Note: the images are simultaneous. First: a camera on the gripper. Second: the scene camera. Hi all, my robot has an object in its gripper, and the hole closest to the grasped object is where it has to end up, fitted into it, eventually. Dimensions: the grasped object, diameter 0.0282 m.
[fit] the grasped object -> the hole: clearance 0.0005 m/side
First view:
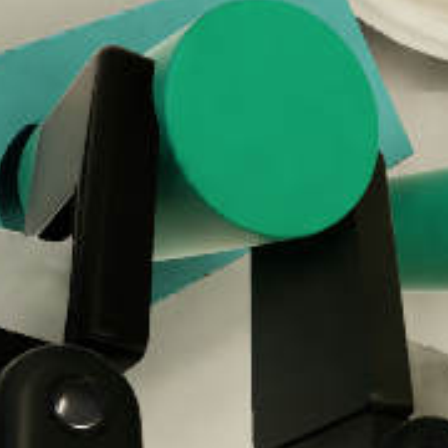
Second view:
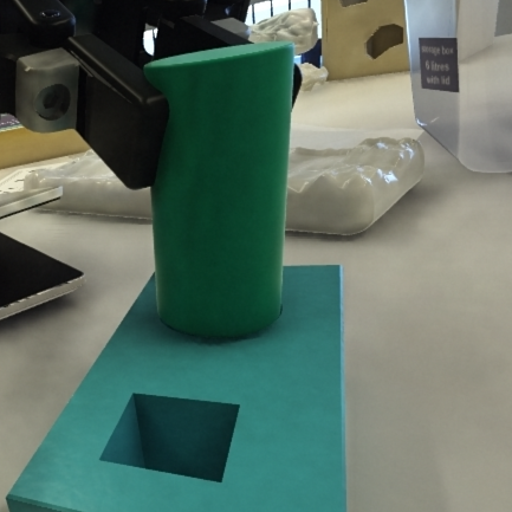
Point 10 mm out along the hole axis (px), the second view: (214, 272)
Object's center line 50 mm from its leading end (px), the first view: (244, 128)
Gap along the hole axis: 1.7 mm
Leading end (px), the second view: (216, 308)
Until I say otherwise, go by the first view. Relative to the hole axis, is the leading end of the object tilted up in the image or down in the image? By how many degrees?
Down, 4.1 degrees
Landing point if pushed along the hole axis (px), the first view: (94, 185)
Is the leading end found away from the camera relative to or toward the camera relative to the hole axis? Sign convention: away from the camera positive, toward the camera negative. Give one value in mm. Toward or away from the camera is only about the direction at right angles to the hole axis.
3.0
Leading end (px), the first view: (98, 184)
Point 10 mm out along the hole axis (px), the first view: (101, 191)
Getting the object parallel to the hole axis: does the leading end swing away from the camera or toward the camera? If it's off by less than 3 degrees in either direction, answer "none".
none
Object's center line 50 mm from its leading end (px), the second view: (215, 96)
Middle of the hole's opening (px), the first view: (79, 194)
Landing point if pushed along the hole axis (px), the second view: (217, 314)
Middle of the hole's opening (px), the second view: (217, 308)
